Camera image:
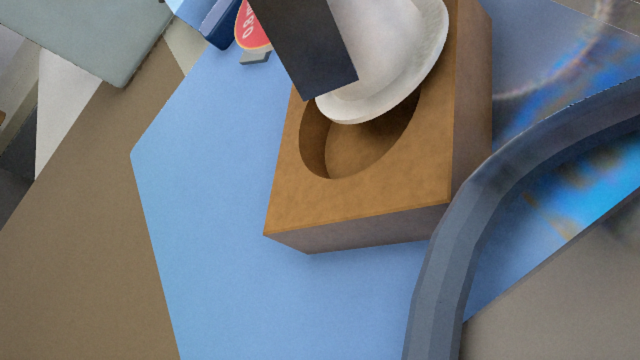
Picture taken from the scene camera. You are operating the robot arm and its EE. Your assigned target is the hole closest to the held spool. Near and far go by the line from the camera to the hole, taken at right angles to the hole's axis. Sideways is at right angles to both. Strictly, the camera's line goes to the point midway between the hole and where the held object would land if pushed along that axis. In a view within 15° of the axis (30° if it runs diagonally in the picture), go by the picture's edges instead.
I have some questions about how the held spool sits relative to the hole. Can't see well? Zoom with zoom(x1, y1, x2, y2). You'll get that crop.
zoom(220, 0, 570, 350)
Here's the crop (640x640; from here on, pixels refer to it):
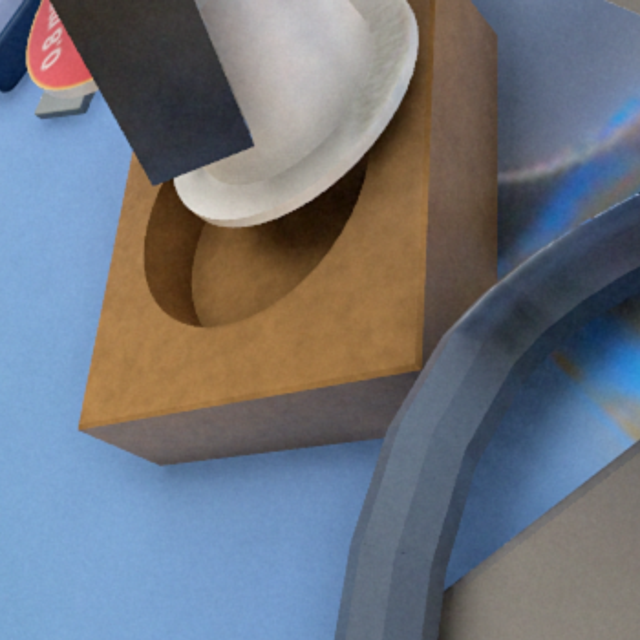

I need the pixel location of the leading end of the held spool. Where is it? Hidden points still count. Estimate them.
(289, 103)

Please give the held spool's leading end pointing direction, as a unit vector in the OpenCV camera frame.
[0.66, 0.45, 0.60]

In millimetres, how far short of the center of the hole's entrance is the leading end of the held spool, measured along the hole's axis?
3 mm

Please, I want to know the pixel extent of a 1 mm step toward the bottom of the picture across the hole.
5.7

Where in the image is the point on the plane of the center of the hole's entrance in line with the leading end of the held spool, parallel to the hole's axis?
(300, 113)

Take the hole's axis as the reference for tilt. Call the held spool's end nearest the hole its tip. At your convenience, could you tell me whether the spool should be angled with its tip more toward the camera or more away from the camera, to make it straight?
Away

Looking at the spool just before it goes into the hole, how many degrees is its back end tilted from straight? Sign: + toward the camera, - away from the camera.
-3°

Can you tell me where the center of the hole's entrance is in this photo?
(246, 195)

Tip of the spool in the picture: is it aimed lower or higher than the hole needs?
lower

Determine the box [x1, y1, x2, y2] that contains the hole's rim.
[143, 72, 368, 326]

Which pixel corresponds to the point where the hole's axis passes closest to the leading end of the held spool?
(234, 186)
